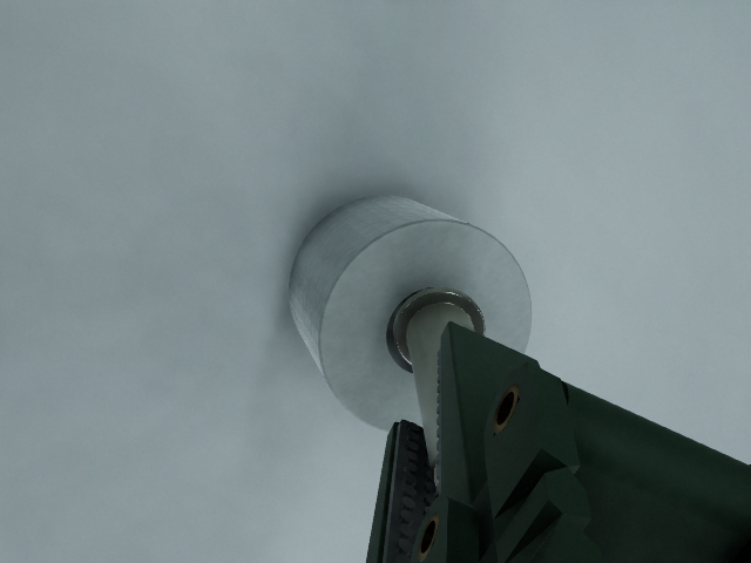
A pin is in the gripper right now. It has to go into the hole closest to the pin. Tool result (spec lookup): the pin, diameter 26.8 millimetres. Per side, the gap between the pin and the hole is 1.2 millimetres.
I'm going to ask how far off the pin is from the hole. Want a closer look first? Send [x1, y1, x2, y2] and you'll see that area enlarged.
[260, 170, 500, 410]
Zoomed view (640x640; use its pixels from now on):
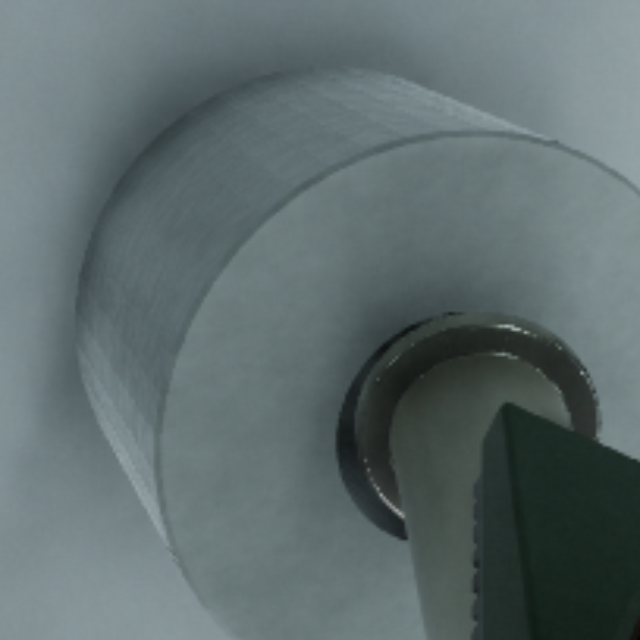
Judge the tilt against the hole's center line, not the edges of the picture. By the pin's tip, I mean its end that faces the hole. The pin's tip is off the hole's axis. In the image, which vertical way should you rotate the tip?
Down
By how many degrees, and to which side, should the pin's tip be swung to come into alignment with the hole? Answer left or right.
14 degrees, left
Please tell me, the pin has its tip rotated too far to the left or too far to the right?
Too far to the right.
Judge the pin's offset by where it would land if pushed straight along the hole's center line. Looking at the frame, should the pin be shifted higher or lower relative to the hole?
Lower
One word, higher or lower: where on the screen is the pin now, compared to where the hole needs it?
higher
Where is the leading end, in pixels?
(475, 420)
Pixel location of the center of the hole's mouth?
(454, 430)
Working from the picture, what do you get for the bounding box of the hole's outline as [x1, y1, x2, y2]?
[337, 311, 568, 546]
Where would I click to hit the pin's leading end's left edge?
(354, 418)
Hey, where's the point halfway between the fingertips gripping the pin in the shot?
(535, 630)
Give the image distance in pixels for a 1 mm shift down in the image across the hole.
8.0
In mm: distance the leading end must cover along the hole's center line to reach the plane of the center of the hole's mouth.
11.1 mm
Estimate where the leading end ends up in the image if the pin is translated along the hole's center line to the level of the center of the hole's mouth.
(440, 390)
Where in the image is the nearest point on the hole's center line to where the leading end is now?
(490, 462)
